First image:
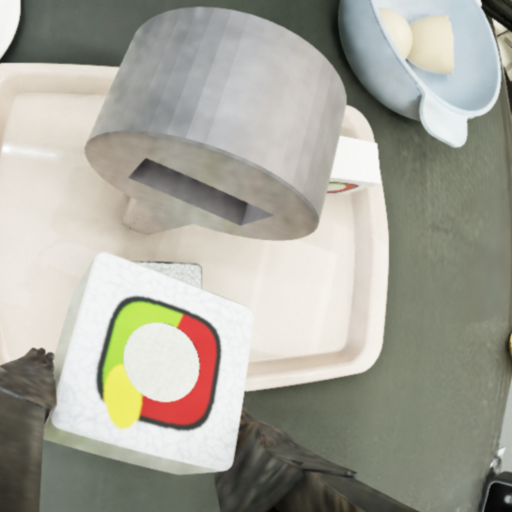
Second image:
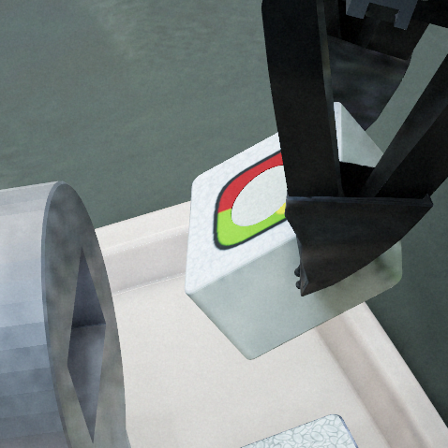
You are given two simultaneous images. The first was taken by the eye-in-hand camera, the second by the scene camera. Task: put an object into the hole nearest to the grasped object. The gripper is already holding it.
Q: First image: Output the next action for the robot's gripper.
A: Tilt the object's tail end 6 degrees to the left and 23 degrees away from the viewer, pivoting on its leading end. Shift the object 19.7 mm away from the viewer. Then slide it straight in.
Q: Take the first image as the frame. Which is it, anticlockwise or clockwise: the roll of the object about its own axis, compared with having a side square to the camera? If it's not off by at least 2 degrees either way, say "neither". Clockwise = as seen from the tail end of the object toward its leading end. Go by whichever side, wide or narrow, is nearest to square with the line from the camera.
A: Clockwise
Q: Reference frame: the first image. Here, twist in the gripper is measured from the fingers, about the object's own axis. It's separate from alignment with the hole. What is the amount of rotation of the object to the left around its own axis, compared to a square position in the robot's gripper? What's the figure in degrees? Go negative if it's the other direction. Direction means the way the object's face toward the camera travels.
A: +1
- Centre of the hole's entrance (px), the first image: (198, 195)
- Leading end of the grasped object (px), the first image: (161, 297)
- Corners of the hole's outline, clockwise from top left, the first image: (145, 157), (274, 215), (240, 225), (127, 177)
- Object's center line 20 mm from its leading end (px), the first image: (143, 379)
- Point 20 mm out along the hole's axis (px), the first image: (175, 261)
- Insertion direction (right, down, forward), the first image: [0.33, -0.93, 0.15]
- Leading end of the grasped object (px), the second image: (217, 270)
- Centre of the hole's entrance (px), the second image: (87, 343)
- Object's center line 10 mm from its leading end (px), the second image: (258, 248)
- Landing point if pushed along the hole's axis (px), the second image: (62, 292)
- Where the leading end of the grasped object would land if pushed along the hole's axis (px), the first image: (205, 171)
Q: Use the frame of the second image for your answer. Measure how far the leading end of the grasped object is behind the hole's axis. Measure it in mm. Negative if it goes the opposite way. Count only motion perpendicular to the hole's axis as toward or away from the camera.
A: -16.2
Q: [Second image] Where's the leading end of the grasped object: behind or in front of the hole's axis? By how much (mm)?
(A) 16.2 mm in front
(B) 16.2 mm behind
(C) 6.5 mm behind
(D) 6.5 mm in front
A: A
